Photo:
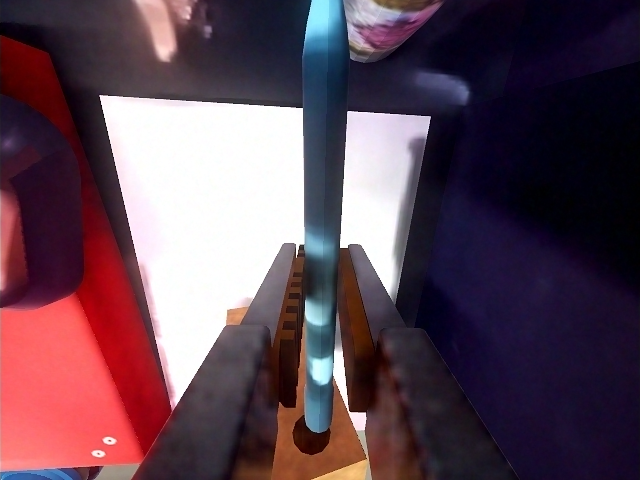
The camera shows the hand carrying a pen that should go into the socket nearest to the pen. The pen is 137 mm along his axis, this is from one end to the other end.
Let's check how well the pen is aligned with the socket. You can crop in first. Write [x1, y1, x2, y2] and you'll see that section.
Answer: [230, 320, 390, 480]
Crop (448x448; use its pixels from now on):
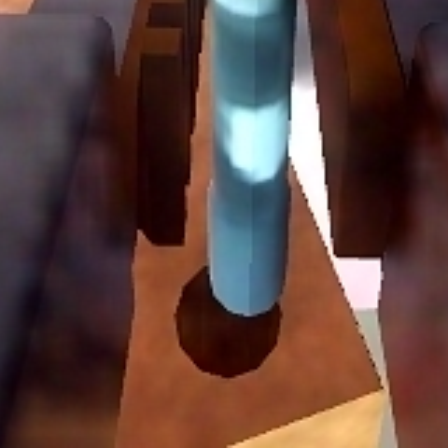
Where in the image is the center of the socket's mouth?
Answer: [228, 314]
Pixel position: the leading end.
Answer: [247, 278]
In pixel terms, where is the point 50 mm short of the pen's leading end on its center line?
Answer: [253, 10]
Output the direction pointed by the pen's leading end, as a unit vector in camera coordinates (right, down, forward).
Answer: [-0.02, 0.92, 0.40]
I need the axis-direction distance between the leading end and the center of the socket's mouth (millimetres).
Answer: 12 mm
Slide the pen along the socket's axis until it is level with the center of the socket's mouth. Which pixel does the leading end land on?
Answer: [245, 332]
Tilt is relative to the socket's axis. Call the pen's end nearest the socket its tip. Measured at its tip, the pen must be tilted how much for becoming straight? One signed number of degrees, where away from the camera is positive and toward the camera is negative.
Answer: -3°
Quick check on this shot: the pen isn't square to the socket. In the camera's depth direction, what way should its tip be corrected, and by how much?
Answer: Toward the camera, 3°
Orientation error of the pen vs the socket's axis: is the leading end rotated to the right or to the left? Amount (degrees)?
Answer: right, 1°
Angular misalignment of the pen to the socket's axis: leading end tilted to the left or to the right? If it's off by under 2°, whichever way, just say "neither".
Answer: neither
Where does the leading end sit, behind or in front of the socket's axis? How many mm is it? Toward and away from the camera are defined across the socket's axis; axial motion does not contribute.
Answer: in front, 2 mm
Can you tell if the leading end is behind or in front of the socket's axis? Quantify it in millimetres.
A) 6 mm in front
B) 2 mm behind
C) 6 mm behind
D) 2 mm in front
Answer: D
